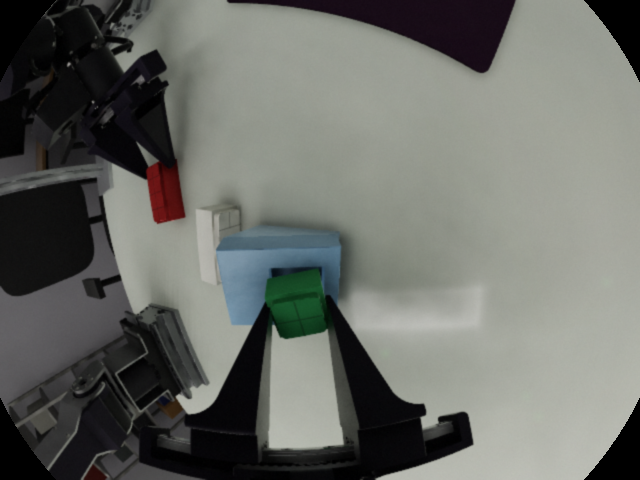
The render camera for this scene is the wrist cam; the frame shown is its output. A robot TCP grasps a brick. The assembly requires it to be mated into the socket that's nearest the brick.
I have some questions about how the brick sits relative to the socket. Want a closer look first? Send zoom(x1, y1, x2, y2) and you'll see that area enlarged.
zoom(250, 230, 370, 350)
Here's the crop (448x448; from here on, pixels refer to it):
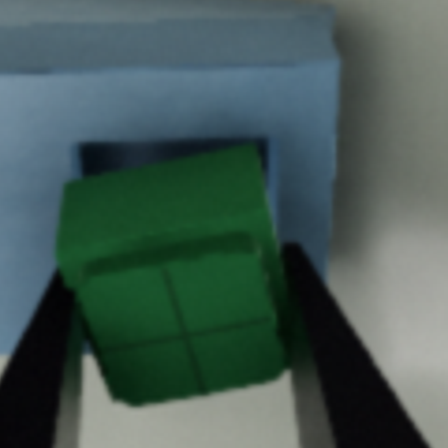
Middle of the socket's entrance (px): (177, 226)
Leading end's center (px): (180, 241)
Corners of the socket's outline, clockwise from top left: (69, 142), (279, 135), (274, 298), (86, 306)
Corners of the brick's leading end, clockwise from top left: (62, 181), (255, 142), (289, 293), (114, 328)
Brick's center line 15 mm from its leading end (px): (183, 297)
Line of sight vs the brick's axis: 35°
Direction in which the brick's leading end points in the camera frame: [-0.10, -0.39, 0.92]
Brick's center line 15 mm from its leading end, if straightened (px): (184, 298)
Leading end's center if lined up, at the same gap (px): (178, 250)
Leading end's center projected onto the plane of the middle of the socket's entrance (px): (179, 218)

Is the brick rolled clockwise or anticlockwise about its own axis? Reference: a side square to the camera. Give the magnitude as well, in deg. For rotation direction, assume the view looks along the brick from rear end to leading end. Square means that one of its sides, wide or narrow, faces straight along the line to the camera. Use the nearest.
11° anticlockwise

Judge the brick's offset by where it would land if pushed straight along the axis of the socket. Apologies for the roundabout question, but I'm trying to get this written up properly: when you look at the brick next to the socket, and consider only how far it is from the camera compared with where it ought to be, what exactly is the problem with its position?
It's too close to the camera

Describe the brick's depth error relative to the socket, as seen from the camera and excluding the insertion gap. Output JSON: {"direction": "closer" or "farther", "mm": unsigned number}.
{"direction": "closer", "mm": 2}

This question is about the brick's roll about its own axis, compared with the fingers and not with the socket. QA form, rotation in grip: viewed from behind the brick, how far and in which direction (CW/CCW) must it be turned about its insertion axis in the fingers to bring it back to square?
13° CW

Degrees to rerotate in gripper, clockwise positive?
+13°

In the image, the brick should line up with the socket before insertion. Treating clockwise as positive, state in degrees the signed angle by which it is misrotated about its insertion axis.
-11°

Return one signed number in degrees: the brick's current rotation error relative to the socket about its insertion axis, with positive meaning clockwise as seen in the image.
-11

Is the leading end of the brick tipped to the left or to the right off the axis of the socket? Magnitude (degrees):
0°
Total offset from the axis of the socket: 2 mm
